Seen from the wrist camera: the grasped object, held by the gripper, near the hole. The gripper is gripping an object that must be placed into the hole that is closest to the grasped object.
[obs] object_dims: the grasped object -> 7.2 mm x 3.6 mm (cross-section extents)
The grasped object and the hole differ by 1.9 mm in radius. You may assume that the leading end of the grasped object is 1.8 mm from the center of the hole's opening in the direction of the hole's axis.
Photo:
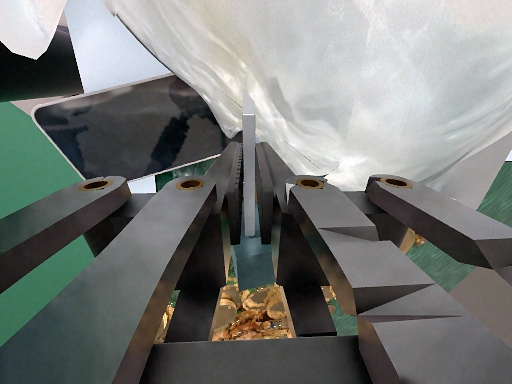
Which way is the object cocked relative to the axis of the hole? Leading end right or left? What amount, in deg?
0°
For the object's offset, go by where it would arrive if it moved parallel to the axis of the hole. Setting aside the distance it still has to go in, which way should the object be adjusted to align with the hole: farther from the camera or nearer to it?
Farther
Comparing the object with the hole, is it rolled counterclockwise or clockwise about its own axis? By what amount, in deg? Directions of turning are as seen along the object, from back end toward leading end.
Can't tell exactly from this view: somewhere between 38° clockwise and 4° clockwise. I'd look again from closer, or from another side.
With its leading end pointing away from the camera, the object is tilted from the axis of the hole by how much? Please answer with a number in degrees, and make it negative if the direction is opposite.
-4
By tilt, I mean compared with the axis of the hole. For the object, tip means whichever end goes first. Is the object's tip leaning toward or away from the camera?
It's leaning toward the camera.
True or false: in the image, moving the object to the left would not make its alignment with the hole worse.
False
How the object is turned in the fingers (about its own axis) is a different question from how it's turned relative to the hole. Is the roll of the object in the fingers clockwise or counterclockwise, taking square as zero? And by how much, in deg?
Can't tell exactly from this view: probably between 20° clockwise and 14° counterclockwise. A closer look or another angle would help.
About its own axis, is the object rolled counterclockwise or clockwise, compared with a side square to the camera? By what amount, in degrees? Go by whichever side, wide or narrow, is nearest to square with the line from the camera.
Unclear from this view: somewhere between 26° clockwise and 9° counterclockwise. I'd look again from closer, or from another side.
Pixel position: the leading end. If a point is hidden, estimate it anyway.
[249, 234]
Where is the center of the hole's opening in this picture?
[255, 234]
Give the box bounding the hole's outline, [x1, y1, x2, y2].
[247, 229, 263, 239]
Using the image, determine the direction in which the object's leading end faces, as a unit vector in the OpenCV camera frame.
[-0.01, 0.89, 0.45]
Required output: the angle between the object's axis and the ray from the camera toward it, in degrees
50°
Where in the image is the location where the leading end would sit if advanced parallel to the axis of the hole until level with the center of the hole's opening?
[249, 236]
